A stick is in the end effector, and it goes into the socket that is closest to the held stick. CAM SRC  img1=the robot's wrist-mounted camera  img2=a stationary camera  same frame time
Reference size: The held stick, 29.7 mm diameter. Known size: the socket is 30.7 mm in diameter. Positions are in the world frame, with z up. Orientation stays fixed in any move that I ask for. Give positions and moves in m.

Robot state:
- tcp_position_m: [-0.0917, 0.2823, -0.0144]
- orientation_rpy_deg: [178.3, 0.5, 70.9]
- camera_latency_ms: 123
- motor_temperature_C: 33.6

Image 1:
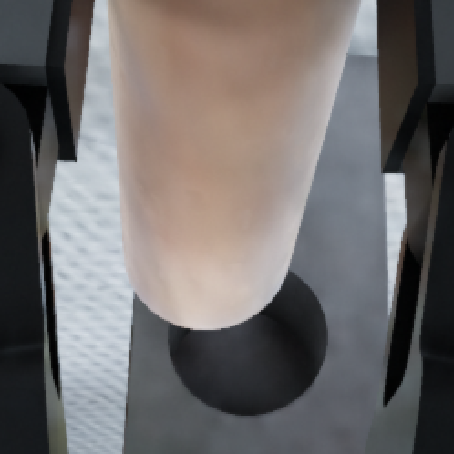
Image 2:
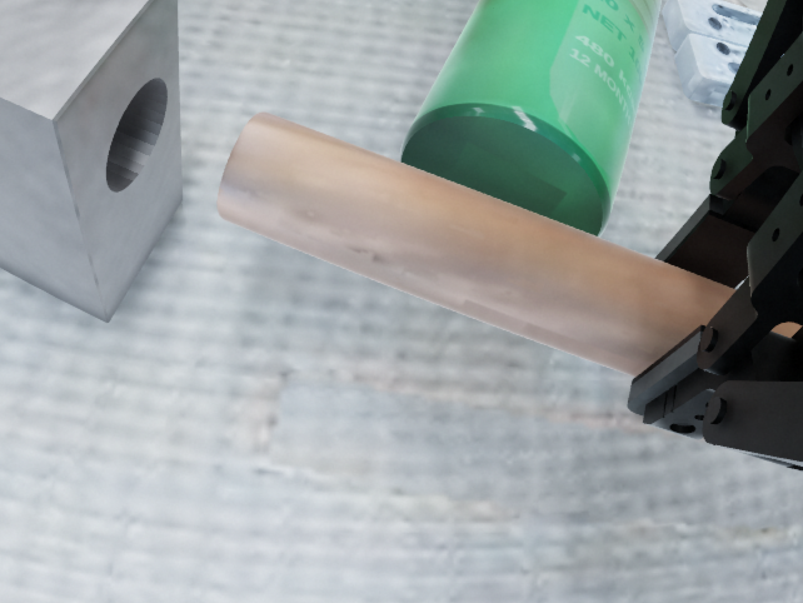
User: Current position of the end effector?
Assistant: [-0.0917, 0.2823, -0.0144]
